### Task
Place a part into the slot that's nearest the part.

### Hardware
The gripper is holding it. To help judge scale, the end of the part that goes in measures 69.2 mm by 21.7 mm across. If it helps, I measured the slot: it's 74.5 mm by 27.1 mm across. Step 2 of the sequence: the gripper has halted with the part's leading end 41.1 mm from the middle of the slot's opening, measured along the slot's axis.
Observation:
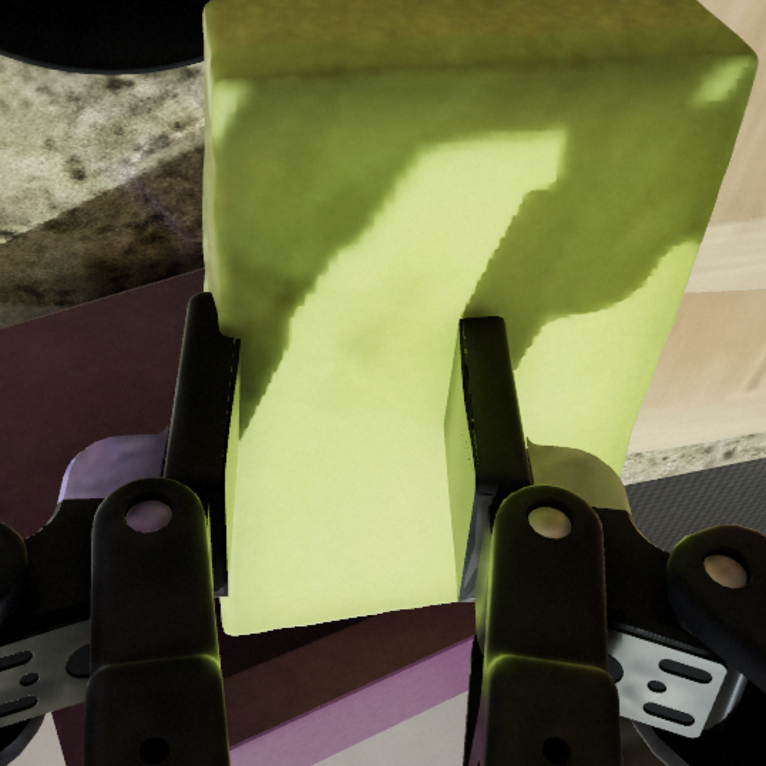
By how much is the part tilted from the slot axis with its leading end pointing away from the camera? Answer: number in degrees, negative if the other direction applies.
-10

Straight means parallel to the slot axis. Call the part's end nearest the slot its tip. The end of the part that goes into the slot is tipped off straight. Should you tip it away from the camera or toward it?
away
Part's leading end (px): (402,563)
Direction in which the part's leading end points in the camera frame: [-0.09, 0.78, 0.62]

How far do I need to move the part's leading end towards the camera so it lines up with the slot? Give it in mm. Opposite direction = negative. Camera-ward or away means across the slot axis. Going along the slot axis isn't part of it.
-9.3

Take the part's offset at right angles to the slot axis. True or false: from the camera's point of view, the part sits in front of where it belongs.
True
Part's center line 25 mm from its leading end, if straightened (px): (418,501)
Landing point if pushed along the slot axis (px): (381,644)

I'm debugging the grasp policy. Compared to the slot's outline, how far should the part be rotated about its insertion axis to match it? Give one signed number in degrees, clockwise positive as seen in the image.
-13°

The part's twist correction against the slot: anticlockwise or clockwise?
The twist correction is anticlockwise.
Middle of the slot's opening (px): (290,587)
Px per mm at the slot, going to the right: 4.5

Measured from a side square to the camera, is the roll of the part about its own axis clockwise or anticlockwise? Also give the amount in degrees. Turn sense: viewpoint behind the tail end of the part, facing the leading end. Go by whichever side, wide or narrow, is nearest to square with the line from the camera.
22° anticlockwise
